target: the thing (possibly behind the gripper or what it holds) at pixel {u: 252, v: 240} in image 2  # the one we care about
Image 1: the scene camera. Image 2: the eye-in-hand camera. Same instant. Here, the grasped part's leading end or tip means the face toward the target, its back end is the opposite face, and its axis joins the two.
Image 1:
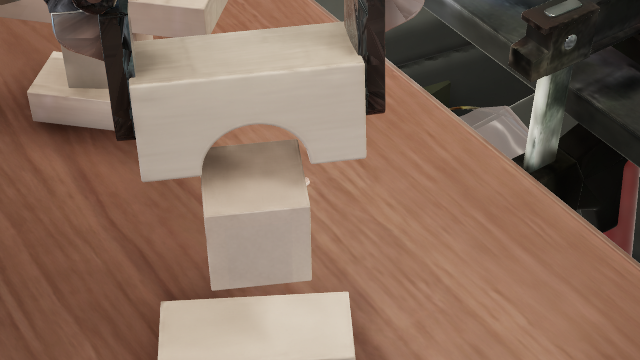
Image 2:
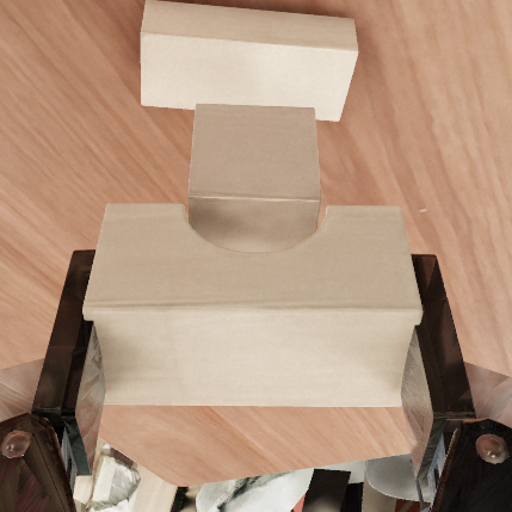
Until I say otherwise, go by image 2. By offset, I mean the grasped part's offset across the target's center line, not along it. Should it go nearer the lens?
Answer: No

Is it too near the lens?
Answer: Yes

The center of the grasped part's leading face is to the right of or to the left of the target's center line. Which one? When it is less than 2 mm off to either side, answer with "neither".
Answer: neither
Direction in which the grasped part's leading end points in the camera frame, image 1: [0.04, 0.86, 0.50]
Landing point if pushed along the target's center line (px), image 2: (253, 227)
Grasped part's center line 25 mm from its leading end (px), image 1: (244, 64)
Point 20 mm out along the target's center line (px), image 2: (251, 317)
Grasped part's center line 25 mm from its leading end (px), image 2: (252, 345)

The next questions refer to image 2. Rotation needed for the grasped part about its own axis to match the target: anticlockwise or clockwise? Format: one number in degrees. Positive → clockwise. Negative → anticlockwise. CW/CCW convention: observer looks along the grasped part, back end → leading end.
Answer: +1

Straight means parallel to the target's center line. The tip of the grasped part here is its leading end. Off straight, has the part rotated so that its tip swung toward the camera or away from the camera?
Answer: Away from the camera

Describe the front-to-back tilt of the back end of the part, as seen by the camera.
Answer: Leaning toward the camera
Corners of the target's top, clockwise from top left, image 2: (185, 197), (323, 201), (310, 277), (189, 274)
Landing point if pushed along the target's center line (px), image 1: (251, 164)
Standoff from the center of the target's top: 6.7 mm
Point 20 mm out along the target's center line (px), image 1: (248, 118)
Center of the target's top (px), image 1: (252, 175)
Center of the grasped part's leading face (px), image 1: (250, 146)
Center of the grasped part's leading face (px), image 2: (253, 252)
